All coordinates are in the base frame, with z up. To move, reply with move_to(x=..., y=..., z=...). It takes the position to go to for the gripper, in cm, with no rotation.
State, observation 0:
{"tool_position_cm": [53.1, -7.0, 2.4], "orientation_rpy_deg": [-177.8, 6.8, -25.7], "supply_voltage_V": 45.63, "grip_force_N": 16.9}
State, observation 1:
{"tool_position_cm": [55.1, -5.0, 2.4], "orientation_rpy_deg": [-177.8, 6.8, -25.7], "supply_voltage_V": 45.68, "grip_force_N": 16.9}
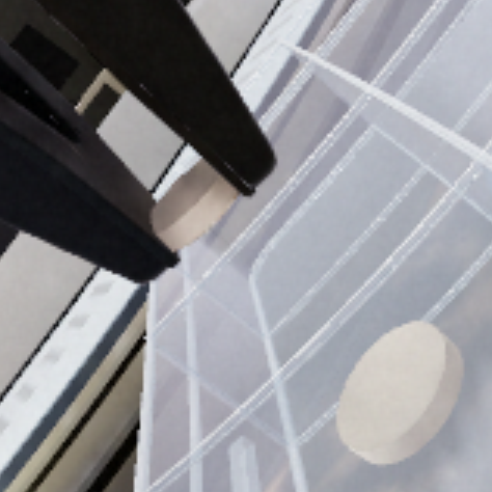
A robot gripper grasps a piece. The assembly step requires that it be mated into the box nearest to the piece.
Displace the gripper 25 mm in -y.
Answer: move_to(x=55.1, y=-7.5, z=2.4)
